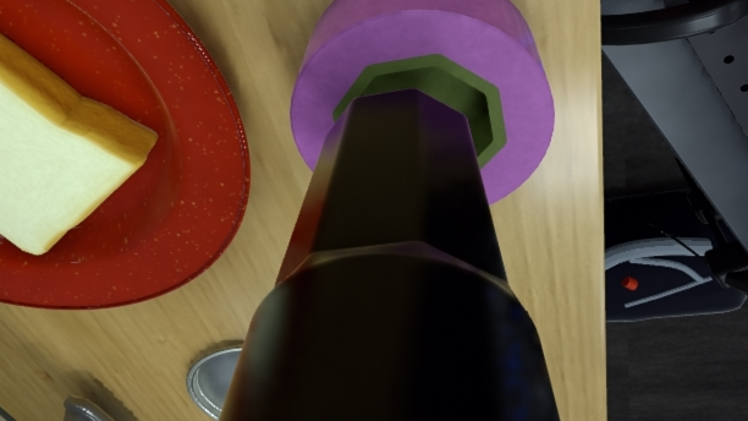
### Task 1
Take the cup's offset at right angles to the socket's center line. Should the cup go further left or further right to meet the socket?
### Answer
right
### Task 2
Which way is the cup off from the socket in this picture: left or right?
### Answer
left
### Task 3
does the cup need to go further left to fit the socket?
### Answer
no
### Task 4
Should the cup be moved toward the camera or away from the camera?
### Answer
away from the camera
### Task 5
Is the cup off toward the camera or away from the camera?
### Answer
toward the camera
